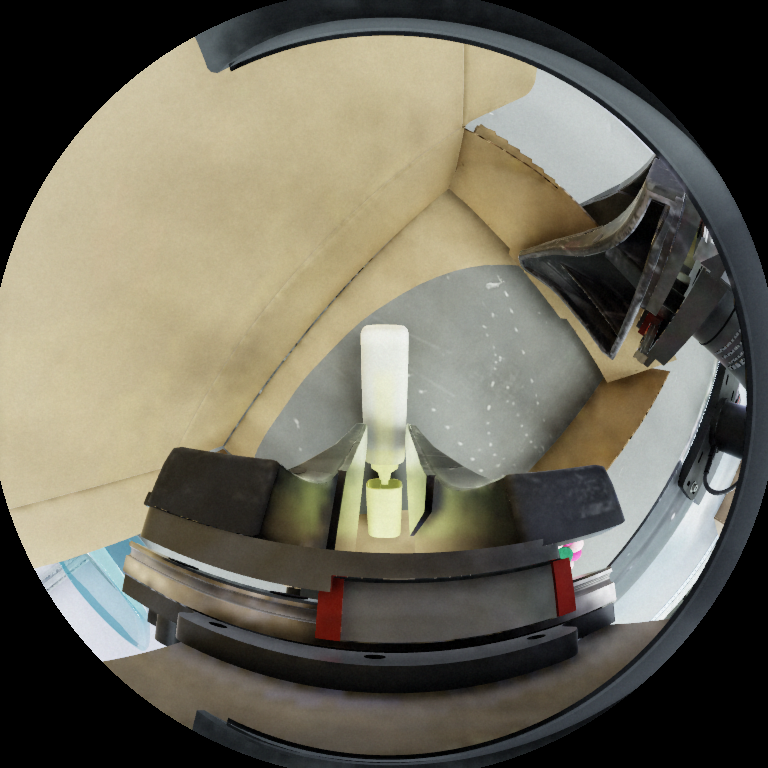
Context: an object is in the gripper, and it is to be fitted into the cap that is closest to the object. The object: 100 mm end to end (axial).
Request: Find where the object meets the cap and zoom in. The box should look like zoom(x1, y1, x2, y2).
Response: zoom(330, 430, 430, 530)
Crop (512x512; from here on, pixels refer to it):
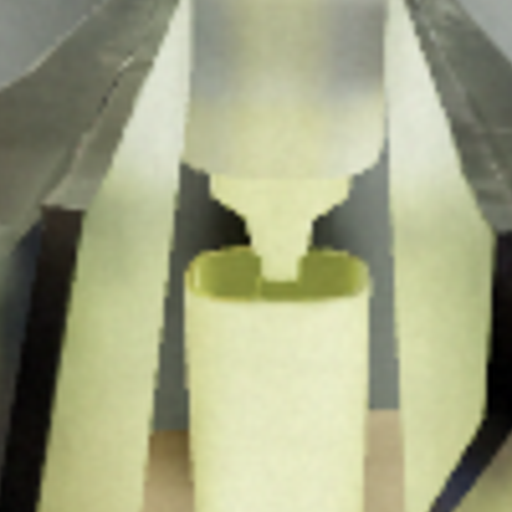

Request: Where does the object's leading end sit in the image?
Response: [279, 276]

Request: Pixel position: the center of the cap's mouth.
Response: [277, 275]

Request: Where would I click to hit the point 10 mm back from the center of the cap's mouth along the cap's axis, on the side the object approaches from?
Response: [276, 206]

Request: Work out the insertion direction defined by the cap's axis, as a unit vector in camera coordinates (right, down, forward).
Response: [0.01, 0.99, 0.13]

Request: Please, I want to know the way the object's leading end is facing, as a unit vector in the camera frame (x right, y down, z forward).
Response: [0.00, 0.92, 0.40]

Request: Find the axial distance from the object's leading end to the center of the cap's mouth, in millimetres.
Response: 2 mm

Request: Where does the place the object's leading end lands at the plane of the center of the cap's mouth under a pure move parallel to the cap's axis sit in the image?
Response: [279, 288]

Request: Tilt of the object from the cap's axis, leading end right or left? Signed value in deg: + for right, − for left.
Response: -0.3

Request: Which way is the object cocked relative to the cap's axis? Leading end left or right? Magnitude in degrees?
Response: Left, 0.3 degrees

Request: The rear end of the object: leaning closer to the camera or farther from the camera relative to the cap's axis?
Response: Closer

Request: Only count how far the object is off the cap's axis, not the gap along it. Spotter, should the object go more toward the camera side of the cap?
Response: No

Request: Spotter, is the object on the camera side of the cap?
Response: Yes

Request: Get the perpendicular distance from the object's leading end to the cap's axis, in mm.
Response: 4 mm
